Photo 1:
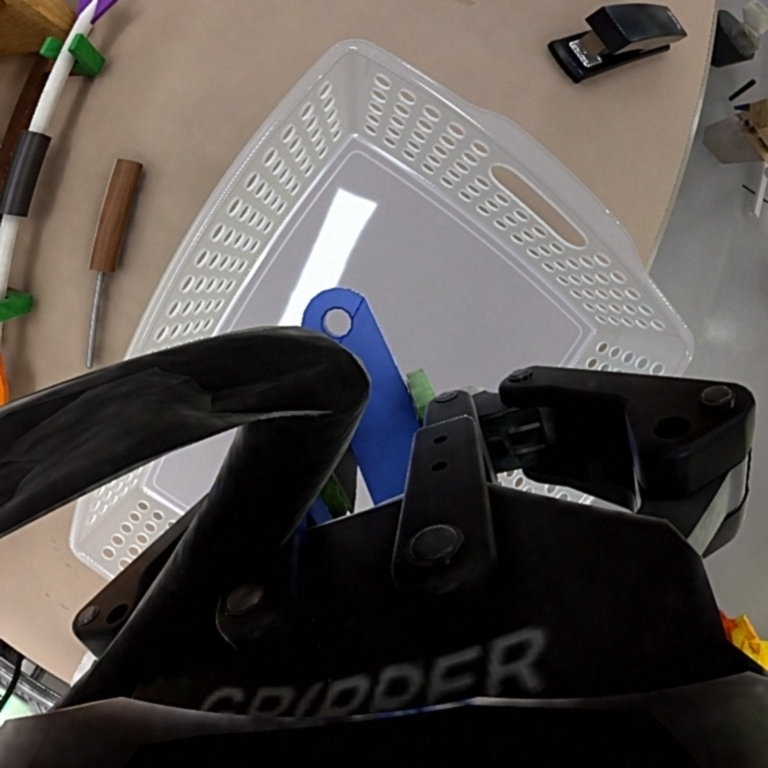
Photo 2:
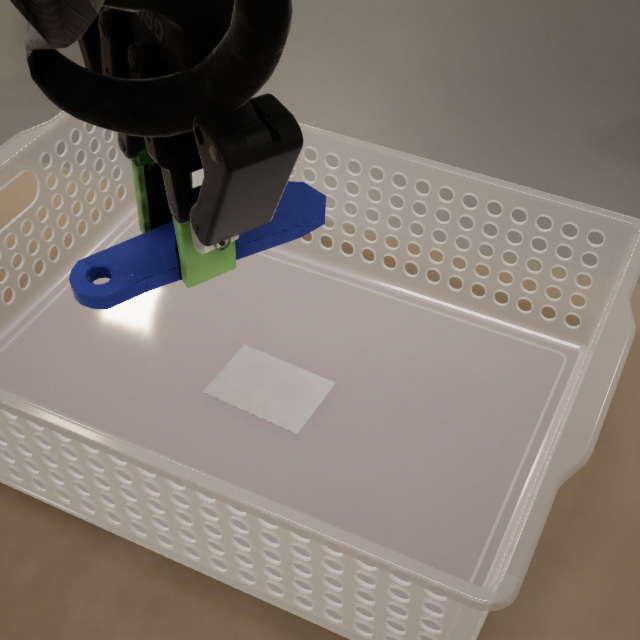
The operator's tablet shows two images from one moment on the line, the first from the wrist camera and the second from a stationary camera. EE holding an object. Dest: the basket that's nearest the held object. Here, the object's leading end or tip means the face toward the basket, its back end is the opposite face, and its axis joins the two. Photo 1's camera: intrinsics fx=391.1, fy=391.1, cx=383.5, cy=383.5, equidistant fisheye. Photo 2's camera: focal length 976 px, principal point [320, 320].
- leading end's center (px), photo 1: [382, 433]
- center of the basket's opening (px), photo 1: [359, 476]
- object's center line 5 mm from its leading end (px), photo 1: [382, 438]
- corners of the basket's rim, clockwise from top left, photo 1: [350, 46], [689, 348], [373, 693], [74, 549]
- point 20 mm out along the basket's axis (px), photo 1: [360, 503]
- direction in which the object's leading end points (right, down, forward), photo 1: [0.00, -0.24, 0.97]
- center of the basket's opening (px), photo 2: [255, 266]
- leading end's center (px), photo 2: [204, 250]
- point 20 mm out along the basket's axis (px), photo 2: [254, 227]
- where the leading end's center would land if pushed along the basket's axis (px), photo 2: [205, 257]
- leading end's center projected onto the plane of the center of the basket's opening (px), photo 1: [381, 430]

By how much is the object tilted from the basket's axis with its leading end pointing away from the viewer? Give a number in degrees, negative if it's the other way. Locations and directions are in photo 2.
5

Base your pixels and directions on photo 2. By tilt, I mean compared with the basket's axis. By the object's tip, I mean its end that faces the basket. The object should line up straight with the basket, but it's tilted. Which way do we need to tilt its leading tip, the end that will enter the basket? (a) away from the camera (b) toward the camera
b

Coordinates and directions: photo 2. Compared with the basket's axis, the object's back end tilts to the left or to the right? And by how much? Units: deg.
1 deg left

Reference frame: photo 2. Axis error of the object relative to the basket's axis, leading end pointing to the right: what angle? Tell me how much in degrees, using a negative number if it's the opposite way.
1

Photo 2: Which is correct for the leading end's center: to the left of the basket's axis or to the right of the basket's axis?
left

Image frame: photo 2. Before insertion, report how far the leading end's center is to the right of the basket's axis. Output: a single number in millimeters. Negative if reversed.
-20.5

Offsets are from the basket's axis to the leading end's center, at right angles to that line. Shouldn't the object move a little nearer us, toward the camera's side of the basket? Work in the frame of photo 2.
Yes

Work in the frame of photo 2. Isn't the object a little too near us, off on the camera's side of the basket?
No

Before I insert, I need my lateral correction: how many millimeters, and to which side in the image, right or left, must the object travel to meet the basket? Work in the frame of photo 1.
10.7 mm, left

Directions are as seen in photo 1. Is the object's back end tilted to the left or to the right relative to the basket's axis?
left

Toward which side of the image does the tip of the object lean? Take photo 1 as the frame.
Right

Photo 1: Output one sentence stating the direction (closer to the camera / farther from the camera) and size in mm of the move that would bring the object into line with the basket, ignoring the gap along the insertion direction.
Move it 19.1 mm farther from the camera.

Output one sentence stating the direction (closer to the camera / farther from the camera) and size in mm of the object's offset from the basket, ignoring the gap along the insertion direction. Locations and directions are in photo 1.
The object is 19.1 mm closer to the camera.
